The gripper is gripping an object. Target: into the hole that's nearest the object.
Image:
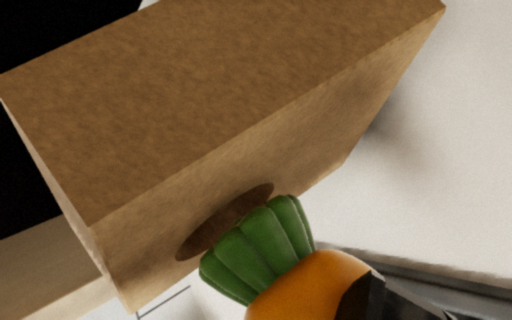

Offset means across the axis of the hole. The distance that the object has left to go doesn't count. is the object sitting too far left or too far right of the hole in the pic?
too far right
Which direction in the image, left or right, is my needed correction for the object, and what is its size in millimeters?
Left, 2 mm
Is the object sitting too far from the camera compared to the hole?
No
